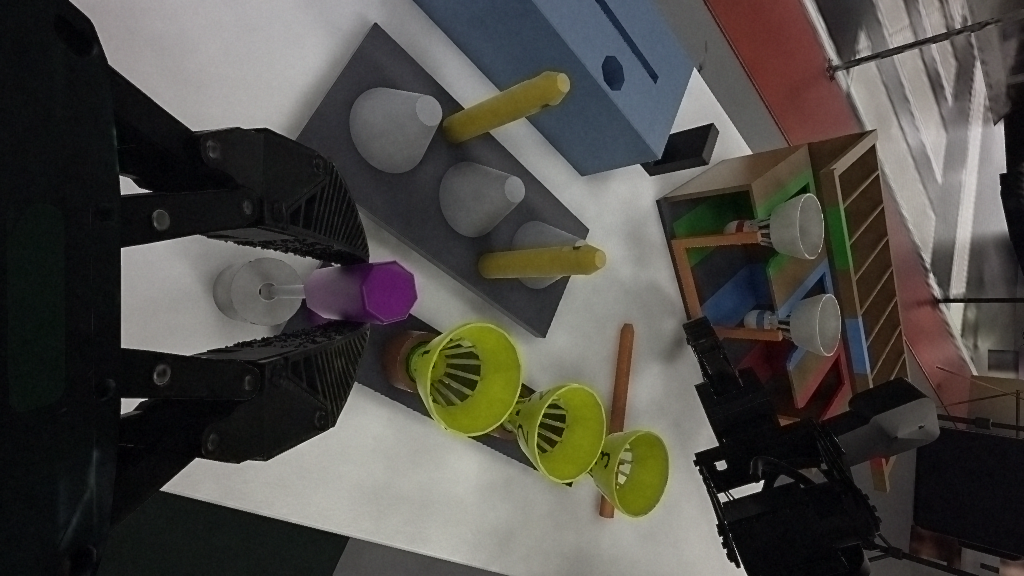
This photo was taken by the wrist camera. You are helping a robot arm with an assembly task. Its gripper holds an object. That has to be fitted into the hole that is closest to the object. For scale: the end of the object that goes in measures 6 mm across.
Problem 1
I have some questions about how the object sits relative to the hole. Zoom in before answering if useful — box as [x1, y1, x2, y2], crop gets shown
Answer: [230, 240, 330, 340]
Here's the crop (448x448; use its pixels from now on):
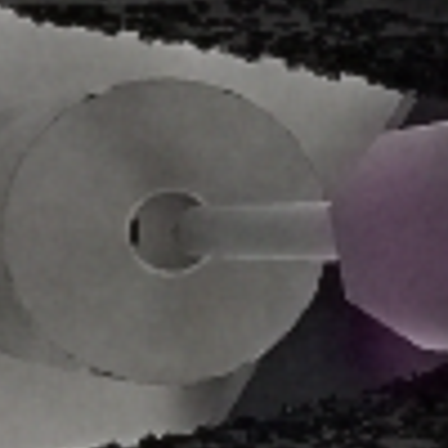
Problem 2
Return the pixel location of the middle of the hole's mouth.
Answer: (172, 231)
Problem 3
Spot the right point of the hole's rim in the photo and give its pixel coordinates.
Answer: (214, 231)
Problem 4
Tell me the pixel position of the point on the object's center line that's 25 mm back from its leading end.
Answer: (257, 231)
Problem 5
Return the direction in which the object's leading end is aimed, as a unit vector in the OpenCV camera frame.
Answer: [-0.63, 0.00, 0.78]
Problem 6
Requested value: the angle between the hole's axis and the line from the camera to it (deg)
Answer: 15
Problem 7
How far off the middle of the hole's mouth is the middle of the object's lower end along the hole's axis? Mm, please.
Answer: Unclear from nearly end-on: probably 0 to 32 mm. A look from the side would help.
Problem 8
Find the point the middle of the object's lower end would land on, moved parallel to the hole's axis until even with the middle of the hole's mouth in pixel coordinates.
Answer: (185, 231)
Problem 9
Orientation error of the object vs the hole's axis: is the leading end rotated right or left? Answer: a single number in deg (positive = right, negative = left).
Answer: 1
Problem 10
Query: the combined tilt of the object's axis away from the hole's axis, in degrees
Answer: 1
